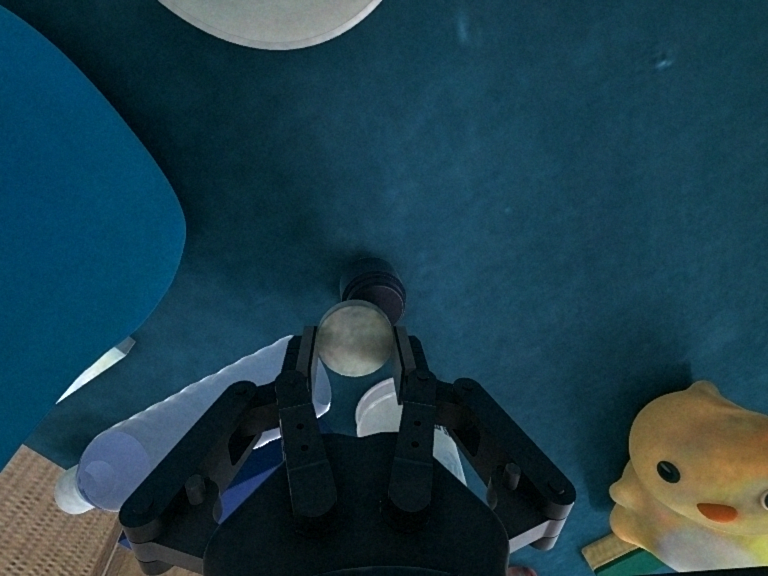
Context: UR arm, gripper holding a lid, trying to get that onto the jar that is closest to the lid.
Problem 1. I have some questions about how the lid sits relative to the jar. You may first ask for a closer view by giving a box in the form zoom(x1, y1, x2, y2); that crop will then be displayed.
zoom(260, 200, 450, 390)
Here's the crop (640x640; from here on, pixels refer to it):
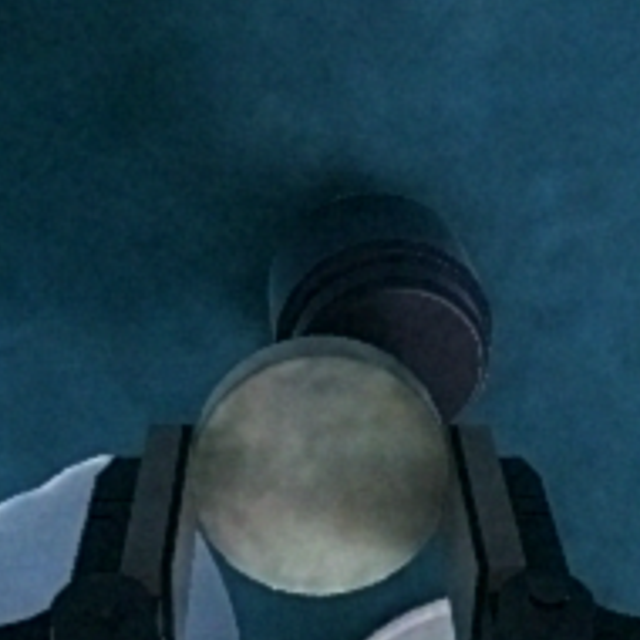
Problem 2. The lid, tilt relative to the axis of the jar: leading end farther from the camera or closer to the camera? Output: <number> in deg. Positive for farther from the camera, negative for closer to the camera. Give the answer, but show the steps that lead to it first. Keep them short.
If it were straight, the lid would be seen about 35° from end-on
It's seen about 23° from end-on
Its back end leans 35 - 23 = 12° closer to the camera, so its leading end points farther from the camera
=> 12
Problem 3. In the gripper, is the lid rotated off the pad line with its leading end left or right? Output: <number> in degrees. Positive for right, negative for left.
0
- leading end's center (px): (320, 453)
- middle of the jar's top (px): (394, 371)
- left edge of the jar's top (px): (297, 393)
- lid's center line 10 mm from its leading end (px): (321, 478)
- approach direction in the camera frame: [-0.16, -0.46, 0.87]
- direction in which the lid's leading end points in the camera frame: [-0.09, -0.27, 0.96]
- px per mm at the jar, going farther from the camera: 4.9
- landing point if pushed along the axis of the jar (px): (309, 391)
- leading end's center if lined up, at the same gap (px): (411, 430)
